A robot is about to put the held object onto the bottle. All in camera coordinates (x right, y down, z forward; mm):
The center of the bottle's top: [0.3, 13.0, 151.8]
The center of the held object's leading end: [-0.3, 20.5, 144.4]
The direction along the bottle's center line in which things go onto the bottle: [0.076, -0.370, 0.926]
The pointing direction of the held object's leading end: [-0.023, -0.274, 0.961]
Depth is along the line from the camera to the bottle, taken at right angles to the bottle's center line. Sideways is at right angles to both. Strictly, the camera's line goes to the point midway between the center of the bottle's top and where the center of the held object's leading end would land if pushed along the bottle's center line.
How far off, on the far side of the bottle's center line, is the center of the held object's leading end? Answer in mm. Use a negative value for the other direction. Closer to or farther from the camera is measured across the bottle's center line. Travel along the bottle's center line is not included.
4.1
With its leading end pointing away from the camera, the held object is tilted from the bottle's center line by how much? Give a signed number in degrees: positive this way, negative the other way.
6.6
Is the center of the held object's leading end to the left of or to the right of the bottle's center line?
Right
